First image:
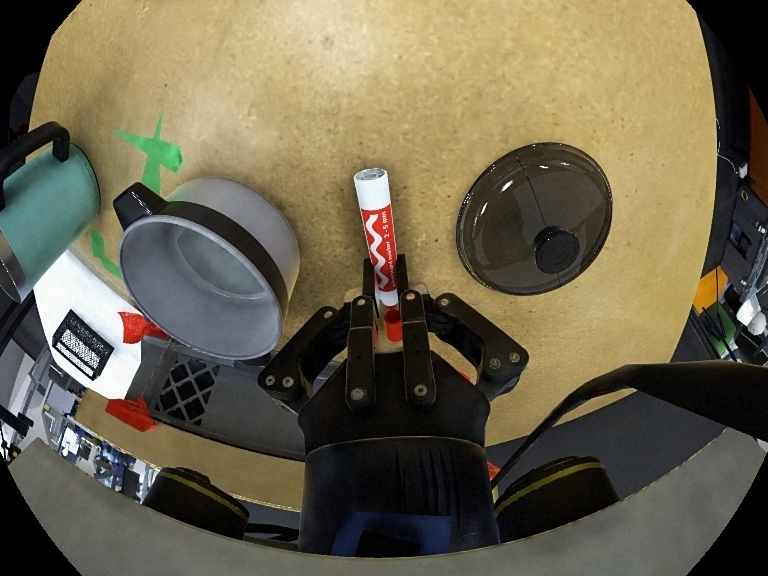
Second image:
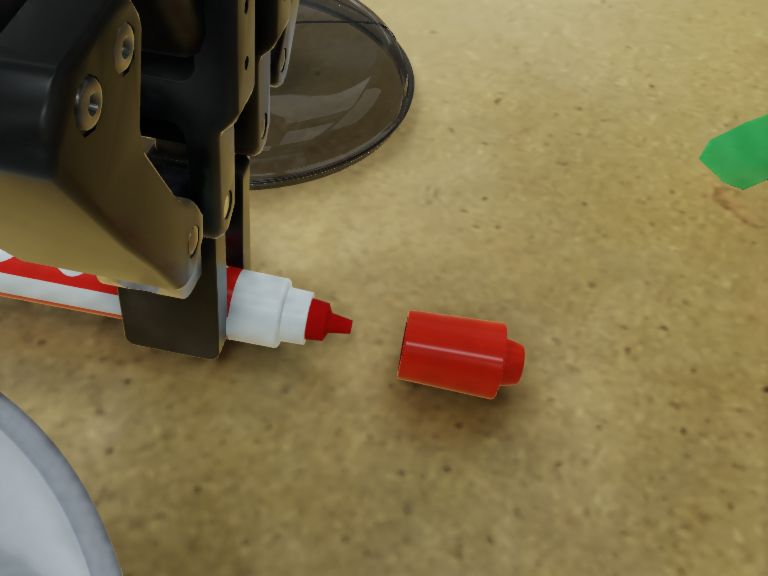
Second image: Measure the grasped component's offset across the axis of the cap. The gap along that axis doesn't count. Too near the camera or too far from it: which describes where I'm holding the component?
Too near the camera.

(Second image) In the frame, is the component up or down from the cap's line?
It's up from the line in the frame.

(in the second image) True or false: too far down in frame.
False

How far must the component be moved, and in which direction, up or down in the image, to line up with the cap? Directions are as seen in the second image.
2 mm down
